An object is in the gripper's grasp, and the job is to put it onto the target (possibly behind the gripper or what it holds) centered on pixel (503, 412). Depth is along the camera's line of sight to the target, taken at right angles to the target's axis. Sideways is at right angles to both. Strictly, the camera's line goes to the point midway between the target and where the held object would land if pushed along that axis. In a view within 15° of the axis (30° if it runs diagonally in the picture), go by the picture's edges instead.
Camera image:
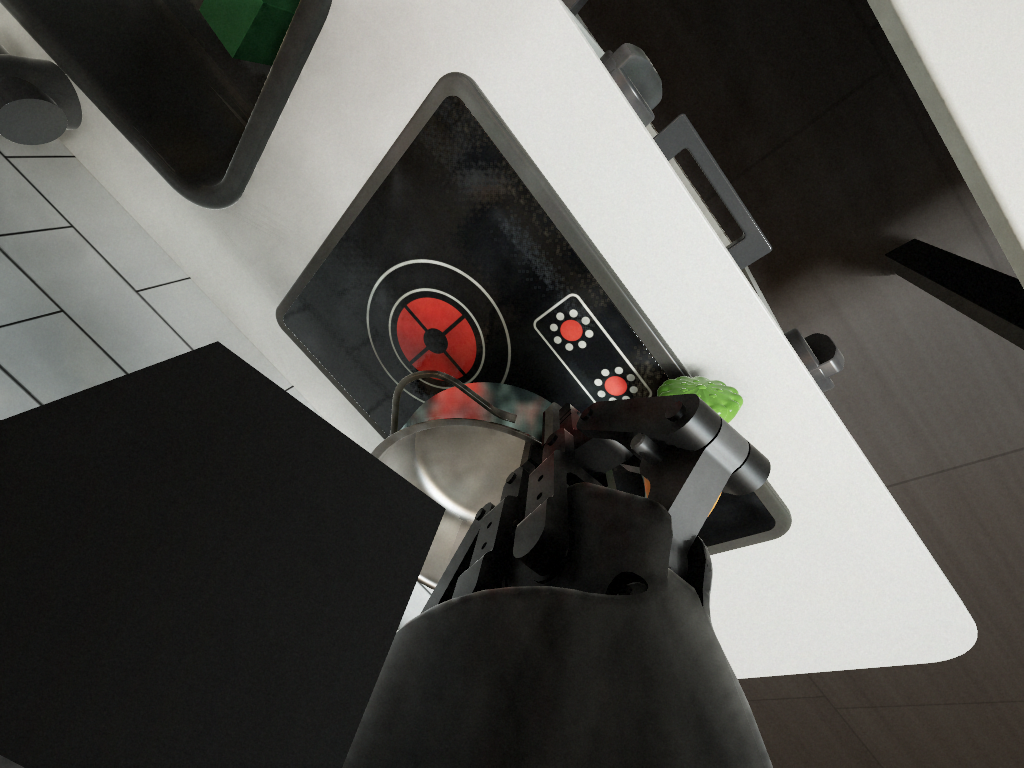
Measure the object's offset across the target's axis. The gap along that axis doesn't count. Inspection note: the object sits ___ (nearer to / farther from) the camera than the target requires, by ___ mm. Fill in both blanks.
Farther from, 20 mm

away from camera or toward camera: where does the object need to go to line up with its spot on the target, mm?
toward camera, 20 mm

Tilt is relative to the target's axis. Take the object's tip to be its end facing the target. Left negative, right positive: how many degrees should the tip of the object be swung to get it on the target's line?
9°

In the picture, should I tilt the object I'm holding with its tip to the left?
No

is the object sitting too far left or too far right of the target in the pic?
too far right

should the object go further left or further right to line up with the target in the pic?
further left

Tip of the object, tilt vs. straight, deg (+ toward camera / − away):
-5°
